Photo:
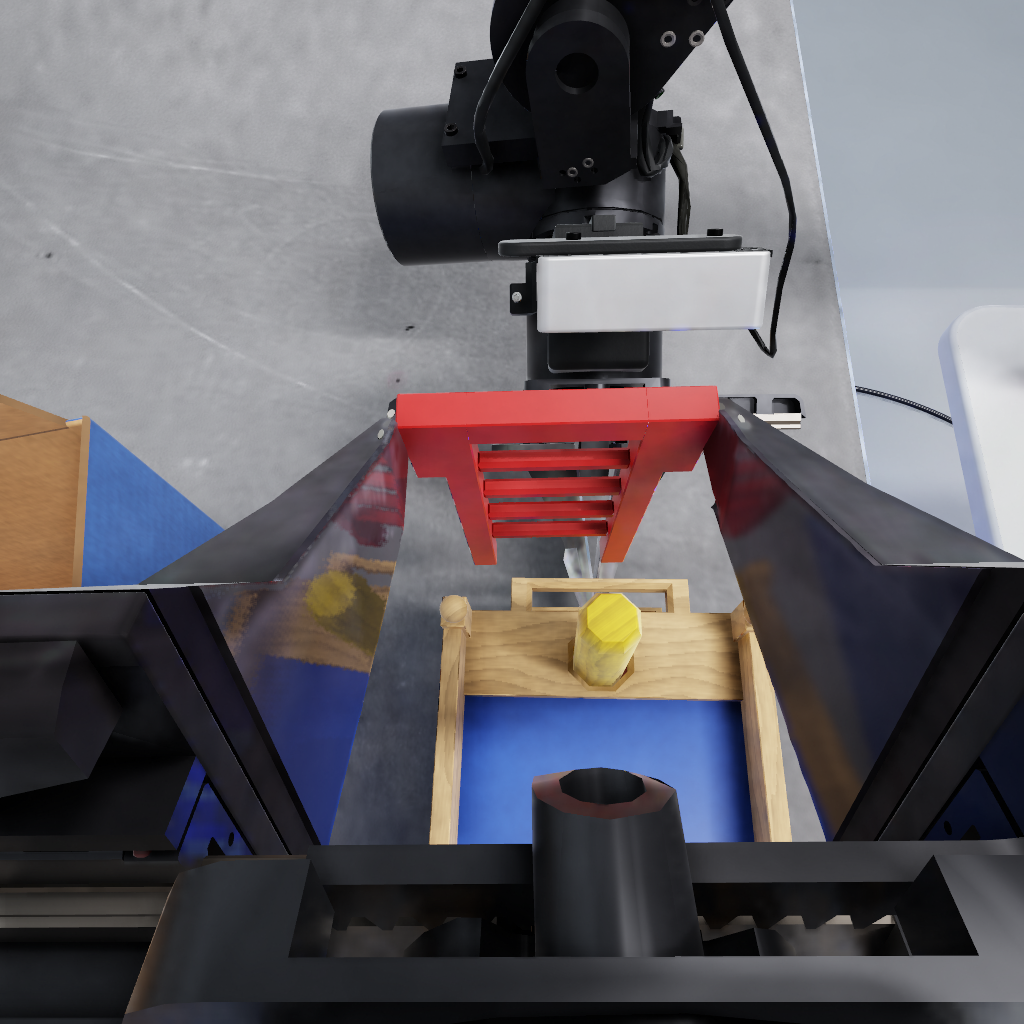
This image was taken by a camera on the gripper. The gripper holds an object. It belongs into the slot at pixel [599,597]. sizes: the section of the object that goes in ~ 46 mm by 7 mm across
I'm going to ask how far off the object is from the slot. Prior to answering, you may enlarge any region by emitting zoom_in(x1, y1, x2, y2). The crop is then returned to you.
zoom_in(410, 250, 820, 660)
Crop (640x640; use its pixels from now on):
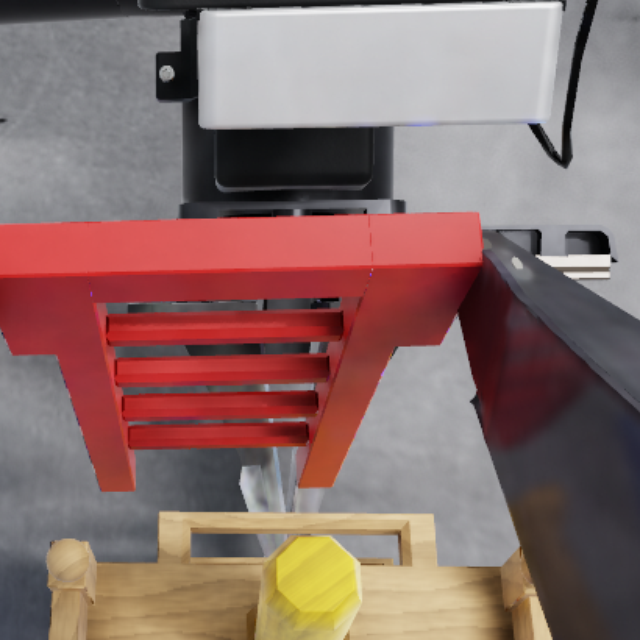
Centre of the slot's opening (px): (295, 542)
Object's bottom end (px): (215, 479)
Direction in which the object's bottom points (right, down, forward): [0.03, 0.33, 0.94]
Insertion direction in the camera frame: [0.06, 0.39, 0.92]
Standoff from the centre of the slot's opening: 27.4 mm
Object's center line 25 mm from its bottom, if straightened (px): (213, 434)
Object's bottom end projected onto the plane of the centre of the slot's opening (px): (216, 519)

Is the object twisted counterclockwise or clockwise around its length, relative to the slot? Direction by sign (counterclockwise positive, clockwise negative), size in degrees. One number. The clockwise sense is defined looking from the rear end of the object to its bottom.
2

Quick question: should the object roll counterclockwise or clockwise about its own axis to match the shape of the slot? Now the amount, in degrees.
2 deg clockwise

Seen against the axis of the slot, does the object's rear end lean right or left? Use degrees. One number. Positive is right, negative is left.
2

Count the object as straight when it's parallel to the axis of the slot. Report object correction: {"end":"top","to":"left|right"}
{"end":"top","to":"left"}

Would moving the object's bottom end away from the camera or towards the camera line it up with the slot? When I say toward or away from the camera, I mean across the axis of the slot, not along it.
Towards

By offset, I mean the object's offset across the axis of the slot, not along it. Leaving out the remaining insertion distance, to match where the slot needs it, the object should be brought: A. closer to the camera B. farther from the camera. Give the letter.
A

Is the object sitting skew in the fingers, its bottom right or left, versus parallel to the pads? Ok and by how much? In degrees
1 deg left

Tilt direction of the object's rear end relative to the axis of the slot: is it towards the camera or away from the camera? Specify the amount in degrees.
4 deg towards
